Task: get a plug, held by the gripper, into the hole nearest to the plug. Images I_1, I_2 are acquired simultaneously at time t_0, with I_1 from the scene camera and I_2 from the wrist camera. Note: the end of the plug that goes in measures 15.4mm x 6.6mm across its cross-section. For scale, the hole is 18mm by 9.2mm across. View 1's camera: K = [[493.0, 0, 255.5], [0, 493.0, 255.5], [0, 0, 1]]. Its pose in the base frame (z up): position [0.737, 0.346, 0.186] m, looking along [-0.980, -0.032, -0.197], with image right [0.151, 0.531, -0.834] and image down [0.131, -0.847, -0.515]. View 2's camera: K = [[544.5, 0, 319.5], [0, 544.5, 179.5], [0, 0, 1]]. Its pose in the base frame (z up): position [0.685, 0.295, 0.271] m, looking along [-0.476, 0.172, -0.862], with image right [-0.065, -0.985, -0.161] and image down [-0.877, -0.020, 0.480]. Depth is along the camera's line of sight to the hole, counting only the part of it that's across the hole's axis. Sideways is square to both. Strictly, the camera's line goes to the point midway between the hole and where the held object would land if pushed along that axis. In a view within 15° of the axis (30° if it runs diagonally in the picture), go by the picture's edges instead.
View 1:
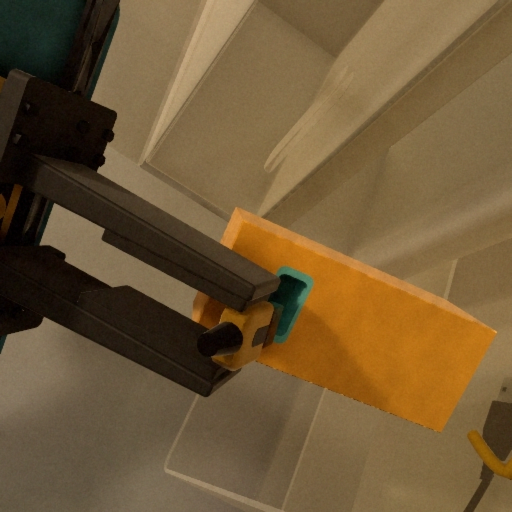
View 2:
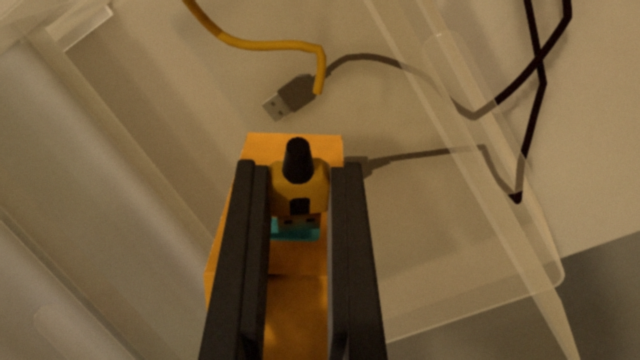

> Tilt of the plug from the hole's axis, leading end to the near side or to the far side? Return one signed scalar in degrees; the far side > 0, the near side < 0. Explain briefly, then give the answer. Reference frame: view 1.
Leading end at (271, 322)
30 mm back along its center line: (226, 338)
If it were straight, that would be at (288, 367)
The difference has a component of 44.3 px to the near side
At about 4.06 px/mm, that's 44.3 / 4.06 = 10.9 mm
Its back end leans asin(10.9 / 30) = 21° that way, so its leading end points to the far side
Final answer: +21
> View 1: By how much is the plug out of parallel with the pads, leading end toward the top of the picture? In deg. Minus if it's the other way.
0
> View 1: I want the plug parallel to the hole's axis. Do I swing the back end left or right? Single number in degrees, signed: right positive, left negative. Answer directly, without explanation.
+21
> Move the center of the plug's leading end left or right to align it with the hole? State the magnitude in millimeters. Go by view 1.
4.9 mm right
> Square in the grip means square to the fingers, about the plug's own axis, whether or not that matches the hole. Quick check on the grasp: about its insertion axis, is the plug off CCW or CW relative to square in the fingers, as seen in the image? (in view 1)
CCW
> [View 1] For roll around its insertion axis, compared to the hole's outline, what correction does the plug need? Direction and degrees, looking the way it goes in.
Clockwise 8°
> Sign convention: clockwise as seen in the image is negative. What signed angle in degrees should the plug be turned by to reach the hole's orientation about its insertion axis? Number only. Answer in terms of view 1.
-8
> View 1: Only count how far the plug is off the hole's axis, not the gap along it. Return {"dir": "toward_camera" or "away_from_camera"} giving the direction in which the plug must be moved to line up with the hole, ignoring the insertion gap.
{"dir": "toward_camera"}
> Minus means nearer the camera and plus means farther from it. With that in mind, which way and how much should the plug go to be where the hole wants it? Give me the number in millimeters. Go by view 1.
-2.3 mm
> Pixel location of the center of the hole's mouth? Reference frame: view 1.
(282, 305)
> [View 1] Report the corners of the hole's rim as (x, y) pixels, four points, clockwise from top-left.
(281, 271), (309, 283), (283, 338), (255, 326)
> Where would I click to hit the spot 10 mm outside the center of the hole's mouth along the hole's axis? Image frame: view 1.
(287, 316)
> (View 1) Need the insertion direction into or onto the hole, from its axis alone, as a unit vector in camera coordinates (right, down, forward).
[-0.10, -0.21, 0.97]
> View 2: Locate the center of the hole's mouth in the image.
(280, 228)
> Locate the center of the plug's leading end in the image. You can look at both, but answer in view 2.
(298, 223)
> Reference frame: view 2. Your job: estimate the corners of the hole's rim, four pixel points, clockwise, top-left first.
(251, 219), (312, 220), (311, 239), (247, 237)
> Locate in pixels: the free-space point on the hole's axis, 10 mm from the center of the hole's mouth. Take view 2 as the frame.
(280, 199)
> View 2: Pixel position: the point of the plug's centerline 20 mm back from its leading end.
(298, 188)
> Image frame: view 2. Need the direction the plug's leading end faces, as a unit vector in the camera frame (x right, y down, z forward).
[-0.03, 0.50, 0.86]
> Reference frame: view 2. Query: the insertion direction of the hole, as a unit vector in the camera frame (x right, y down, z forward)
[-0.03, 0.87, 0.49]
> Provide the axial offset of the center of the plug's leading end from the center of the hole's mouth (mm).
3.1
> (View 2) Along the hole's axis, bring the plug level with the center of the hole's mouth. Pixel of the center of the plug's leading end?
(298, 232)
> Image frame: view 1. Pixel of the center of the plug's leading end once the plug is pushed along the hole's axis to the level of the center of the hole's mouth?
(269, 319)
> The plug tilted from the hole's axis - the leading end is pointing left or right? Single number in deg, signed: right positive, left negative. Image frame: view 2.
+1
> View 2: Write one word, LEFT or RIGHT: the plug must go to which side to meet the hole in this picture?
LEFT
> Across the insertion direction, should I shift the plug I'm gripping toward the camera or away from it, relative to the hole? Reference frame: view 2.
I should shift it away from the camera.
